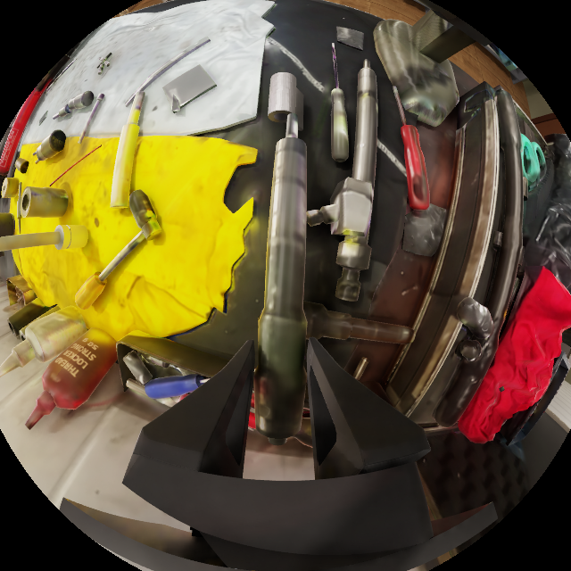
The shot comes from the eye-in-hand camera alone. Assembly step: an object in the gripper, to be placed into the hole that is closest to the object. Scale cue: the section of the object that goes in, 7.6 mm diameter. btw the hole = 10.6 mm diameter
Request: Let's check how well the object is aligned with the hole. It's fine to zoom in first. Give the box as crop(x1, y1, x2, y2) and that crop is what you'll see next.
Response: crop(260, 70, 360, 170)
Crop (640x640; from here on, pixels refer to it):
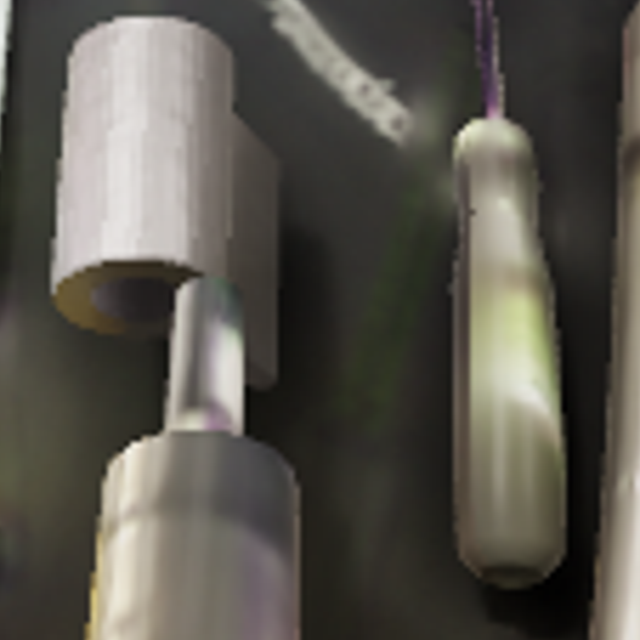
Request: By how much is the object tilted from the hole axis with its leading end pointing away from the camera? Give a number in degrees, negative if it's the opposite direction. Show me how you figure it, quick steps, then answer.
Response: If it were straight, the object would be seen about 59° from end-on
It's seen about 45° from end-on
Its tail end leans 59 - 45 = 14° closer to the camera, so its leading end points farther from the camera
Final answer: 14
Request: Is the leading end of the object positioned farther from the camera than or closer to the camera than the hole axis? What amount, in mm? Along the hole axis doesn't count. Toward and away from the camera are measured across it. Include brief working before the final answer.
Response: Leading end at (210, 295), hole at (139, 299)
Gap along the axis ≈ 1.6 mm
Pushed straight in, it lands at (210, 283)
Its miss has a component of 18.5 px closer to the camera
Scale that way ≈ 4.26 px/mm
Offset = 18.5 / 4.26 = 4.3 mm
Final answer: 4.3 mm closer
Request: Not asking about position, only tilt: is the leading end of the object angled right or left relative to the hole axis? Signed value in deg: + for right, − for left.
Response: 1
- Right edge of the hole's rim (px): (188, 301)
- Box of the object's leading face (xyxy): [176, 273, 243, 316]
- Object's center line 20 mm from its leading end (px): (204, 424)
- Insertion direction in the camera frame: [0.03, -0.97, -0.23]
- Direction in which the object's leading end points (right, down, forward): [0.04, -1.00, 0.02]
